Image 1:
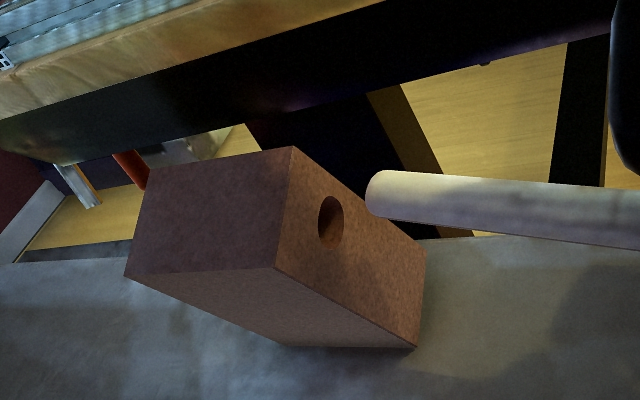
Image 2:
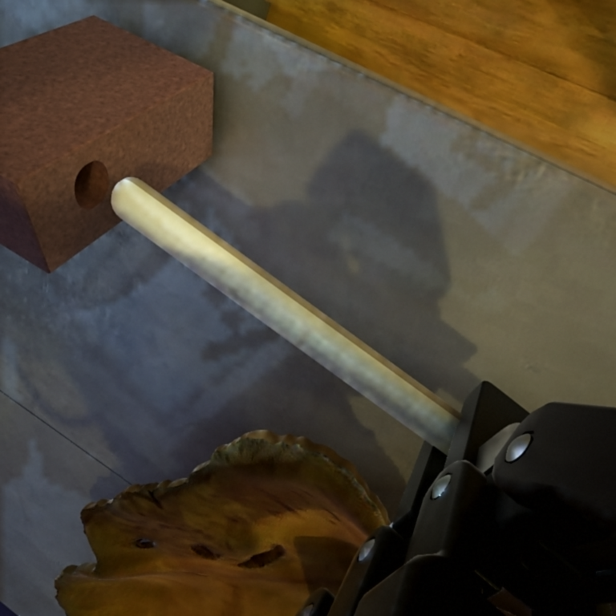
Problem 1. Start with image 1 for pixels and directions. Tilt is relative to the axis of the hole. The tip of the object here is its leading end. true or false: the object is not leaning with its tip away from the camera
false
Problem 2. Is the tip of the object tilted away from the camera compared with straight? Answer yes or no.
yes
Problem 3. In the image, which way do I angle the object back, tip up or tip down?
Tip down
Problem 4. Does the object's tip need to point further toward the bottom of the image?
Yes
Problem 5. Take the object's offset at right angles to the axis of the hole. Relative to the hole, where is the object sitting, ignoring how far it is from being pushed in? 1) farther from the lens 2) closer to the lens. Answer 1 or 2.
1
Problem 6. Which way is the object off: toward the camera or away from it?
Away from the camera, 0.8 mm.
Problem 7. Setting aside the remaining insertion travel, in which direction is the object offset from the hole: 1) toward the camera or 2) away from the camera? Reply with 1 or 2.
2
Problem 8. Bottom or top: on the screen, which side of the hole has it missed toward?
top
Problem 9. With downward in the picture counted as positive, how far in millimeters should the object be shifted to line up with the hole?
+6.1 mm
